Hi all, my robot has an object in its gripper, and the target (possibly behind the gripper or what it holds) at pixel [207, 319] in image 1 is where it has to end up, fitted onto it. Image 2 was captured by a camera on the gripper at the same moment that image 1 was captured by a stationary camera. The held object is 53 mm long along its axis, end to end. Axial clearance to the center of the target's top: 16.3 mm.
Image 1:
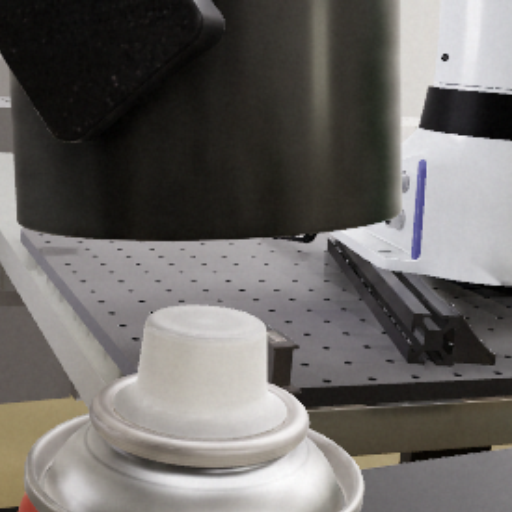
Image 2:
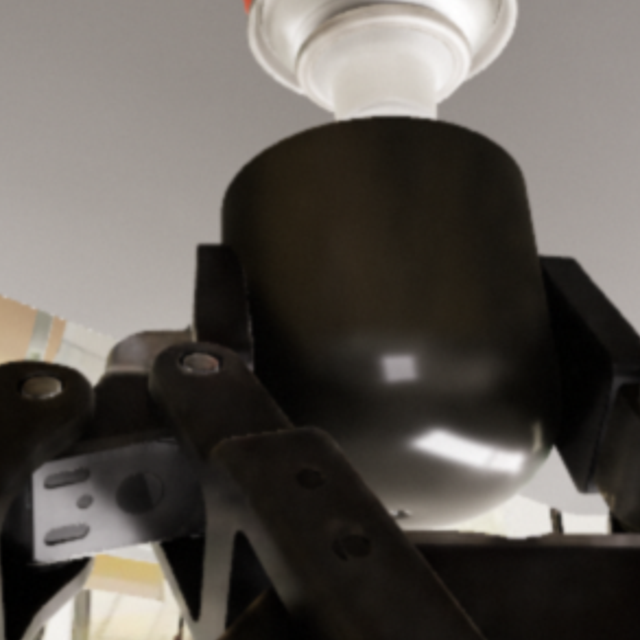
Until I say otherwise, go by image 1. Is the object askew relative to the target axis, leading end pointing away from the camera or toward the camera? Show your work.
If it were straight, the object would be seen about 80° from end-on
It's seen about 83° from end-on
Its rear end leans 83 - 80 = 3° away from the camera, so its leading end points toward the camera
Answer: toward
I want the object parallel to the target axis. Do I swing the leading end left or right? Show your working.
Leading end at [210, 212]
10 mm back along its center line: [208, 139]
If it were straight, that would be at [215, 140]
The difference has a component of 7.6 px left
At about 7.38 px/mm, that's 7.6 / 7.38 = 1.0 mm
Its rear end leans asin(1.0 / 10) = 6° that way, so its leading end points right
Answer: left
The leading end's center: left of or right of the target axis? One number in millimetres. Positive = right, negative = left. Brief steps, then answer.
Leading end at [210, 212], target at [207, 319]
Gap along the axis ≈ 16.3 mm
Pushed straight on, it lands at [202, 325]
Its miss has a component of 4.5 px left
Scale that way ≈ 6.99 px/mm
Offset = 4.5 / 6.99 = 0.6 mm
Answer: -0.6
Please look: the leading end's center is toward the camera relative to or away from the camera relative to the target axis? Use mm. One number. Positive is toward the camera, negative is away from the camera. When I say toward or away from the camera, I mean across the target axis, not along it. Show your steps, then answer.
Image 1: leading end at [210, 212], target at [207, 319]
Image 2: leading end at [371, 212], target at [386, 131]
Let g be the gap along the axis, d the offset away from image 1's camera, and s the offset to the right in image 1
s ≈ -0.6 mm
In image 1 it looks 14.7 mm out along the axis: 0.96 g + 0.27 d = 14.7
In image 2 it looks -3.5 mm across the axis (right is positive): 0.99 d + 0.11 s = -3.5
Solving: g = 16.3 mm, d = -3.5 mm
Answer: 3.5
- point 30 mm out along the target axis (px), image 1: [222, 111]
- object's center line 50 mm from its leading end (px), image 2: [397, 493]
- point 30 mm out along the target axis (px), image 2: [396, 284]
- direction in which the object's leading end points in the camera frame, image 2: [0.00, -0.84, 0.54]
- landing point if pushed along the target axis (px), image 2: [366, 132]
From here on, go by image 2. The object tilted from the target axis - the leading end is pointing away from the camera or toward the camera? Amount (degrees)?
away, 6°
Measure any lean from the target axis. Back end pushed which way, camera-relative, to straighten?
Away from the camera.
